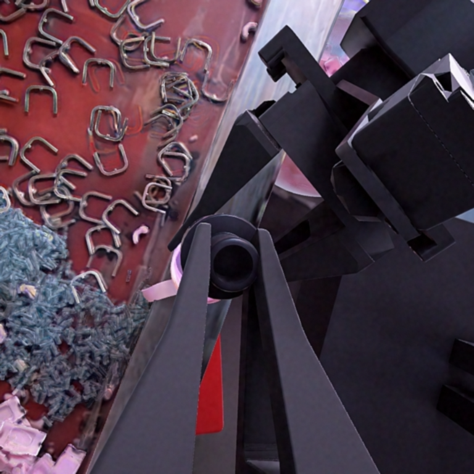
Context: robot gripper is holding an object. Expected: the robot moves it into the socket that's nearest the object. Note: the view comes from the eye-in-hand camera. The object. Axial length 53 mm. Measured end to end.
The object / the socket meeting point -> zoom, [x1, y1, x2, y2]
[110, 180, 270, 340]
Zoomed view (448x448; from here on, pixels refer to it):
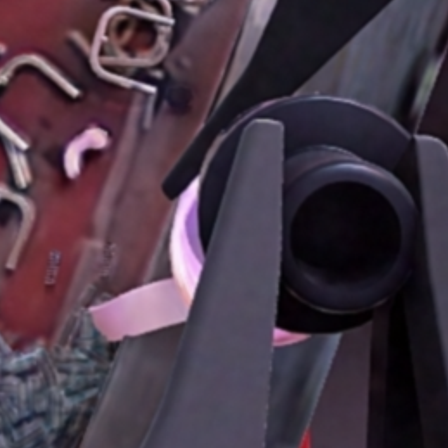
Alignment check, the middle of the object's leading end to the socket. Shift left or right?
Left
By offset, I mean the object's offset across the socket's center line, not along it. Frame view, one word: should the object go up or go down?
down
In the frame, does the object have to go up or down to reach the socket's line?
It has to go down in the frame.
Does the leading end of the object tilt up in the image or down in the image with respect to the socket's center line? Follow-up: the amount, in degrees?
1 degree up
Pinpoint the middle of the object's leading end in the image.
(295, 194)
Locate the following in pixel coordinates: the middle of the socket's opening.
(269, 249)
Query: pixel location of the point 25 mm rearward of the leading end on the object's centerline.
(314, 210)
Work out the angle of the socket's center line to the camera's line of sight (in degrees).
7
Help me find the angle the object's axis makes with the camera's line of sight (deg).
7
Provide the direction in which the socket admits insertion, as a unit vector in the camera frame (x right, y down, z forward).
[-0.15, -0.02, 0.99]
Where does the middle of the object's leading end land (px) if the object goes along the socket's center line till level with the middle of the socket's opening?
(285, 188)
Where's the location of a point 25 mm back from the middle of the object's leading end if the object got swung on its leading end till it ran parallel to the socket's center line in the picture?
(315, 207)
